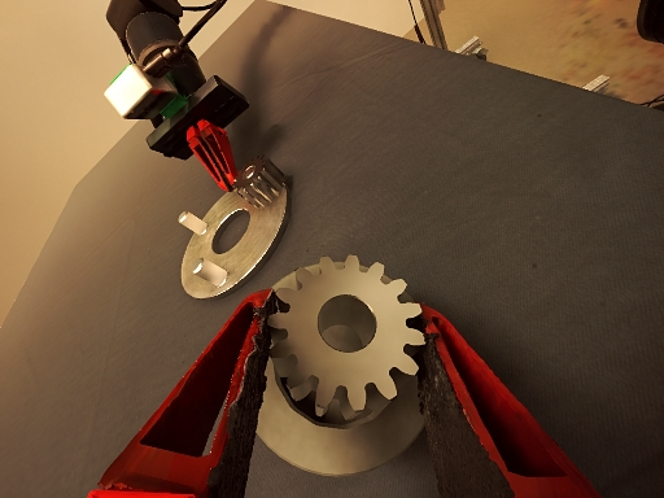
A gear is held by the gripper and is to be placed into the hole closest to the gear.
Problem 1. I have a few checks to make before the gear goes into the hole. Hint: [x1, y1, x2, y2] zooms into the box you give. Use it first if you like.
[250, 250, 490, 490]
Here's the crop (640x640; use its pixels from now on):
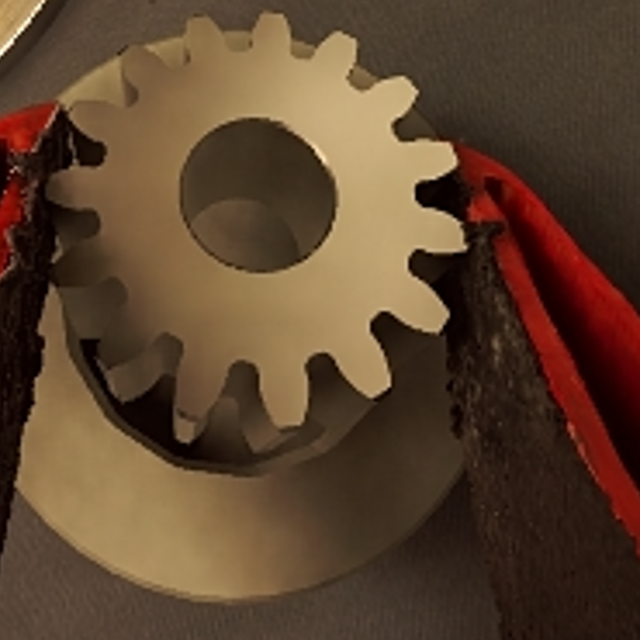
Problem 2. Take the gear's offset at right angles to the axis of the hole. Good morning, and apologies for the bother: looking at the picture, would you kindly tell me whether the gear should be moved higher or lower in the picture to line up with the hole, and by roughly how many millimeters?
Lower, by 0.7 mm
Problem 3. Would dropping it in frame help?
Yes
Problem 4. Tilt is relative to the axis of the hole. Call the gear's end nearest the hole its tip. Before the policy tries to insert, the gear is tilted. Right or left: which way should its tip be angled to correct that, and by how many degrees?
Right, 2 degrees
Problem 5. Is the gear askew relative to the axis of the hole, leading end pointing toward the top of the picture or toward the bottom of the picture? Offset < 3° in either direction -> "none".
down
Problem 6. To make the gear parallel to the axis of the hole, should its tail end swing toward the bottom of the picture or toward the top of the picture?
down
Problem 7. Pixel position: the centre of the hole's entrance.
(235,276)
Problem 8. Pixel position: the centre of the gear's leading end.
(239,258)
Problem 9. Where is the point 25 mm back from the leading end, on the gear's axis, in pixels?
(258,192)
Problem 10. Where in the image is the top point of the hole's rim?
(233,107)
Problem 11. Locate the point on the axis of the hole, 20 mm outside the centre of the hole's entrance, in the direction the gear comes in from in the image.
(242,255)
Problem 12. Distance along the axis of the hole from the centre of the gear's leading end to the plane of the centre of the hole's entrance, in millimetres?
Unclear from nearly end-on: probably 9 to 22 mm. A look from the side would help.
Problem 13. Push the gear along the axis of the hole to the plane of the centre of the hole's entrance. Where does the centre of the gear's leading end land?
(235,270)
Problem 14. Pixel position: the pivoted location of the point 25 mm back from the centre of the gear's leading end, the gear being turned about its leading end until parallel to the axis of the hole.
(251,223)
